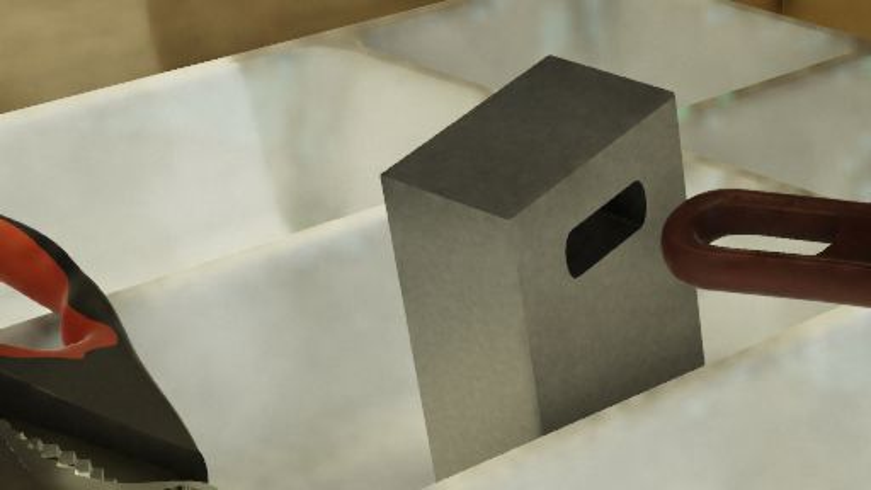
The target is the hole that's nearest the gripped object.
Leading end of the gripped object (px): [666, 232]
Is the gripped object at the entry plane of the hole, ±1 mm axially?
No
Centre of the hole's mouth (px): [606, 229]
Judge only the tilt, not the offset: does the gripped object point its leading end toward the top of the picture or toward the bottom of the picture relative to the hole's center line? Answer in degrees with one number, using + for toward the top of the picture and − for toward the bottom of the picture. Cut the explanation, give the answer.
-11
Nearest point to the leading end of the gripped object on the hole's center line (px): [673, 252]
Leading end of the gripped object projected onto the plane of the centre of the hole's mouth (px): [598, 209]
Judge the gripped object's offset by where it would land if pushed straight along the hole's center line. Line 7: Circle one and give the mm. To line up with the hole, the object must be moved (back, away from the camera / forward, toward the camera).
Back, away from the camera, 4.0 mm
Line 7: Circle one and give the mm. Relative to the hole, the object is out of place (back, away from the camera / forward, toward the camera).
Forward, toward the camera, 4.0 mm
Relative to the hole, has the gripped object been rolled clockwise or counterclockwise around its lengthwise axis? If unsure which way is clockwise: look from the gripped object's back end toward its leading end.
Counterclockwise
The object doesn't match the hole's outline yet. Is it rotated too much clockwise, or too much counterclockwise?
It's rotated too much counterclockwise.
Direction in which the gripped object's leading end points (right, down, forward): [-0.85, -0.11, 0.51]
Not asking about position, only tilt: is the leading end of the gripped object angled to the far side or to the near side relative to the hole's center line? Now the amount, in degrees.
Near side, 7°
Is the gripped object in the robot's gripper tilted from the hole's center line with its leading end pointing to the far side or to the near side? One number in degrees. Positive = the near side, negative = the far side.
7
